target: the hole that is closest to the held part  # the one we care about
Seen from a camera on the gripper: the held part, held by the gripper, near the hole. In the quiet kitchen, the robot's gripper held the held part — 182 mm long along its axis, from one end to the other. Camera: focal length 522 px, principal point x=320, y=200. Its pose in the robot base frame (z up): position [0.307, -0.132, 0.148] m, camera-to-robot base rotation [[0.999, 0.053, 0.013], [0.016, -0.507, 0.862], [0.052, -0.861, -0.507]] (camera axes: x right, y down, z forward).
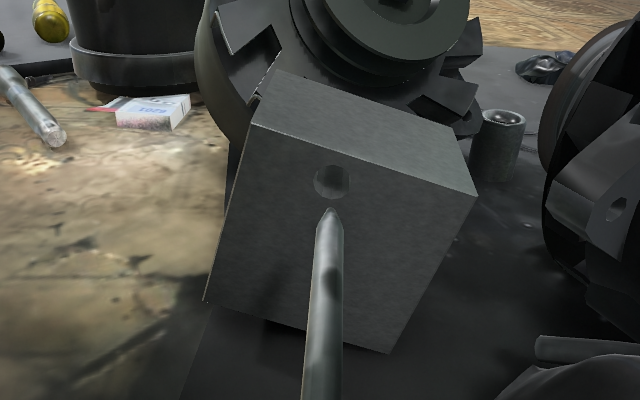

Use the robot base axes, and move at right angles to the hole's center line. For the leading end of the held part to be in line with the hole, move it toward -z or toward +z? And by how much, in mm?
5 mm -z

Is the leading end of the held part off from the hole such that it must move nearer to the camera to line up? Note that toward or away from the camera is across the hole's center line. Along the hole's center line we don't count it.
No

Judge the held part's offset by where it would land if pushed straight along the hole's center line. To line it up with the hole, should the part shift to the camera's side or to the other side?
the other side

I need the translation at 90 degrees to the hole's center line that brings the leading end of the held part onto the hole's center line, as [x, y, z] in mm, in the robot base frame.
[-0.5, 0.0, -4.8]

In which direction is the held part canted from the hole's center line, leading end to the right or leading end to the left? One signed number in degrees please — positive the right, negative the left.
-1.5

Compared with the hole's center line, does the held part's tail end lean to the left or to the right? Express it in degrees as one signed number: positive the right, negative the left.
1.5

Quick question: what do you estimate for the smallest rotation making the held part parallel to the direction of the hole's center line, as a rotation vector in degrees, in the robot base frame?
[1, 0, -2]

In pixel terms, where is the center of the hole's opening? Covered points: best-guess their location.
x=332, y=182

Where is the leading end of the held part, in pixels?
x=330, y=210

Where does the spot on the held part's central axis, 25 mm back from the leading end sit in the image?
x=327, y=272

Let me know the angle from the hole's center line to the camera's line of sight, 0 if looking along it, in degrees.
28.4

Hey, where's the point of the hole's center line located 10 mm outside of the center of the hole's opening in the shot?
x=330, y=199

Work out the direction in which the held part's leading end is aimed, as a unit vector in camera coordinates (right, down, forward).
[0.04, -0.49, 0.87]

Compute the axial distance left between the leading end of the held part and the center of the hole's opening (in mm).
24

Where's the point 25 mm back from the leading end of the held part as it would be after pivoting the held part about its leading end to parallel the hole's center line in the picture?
x=324, y=274

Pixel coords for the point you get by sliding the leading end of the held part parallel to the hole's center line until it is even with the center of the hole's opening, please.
x=335, y=167
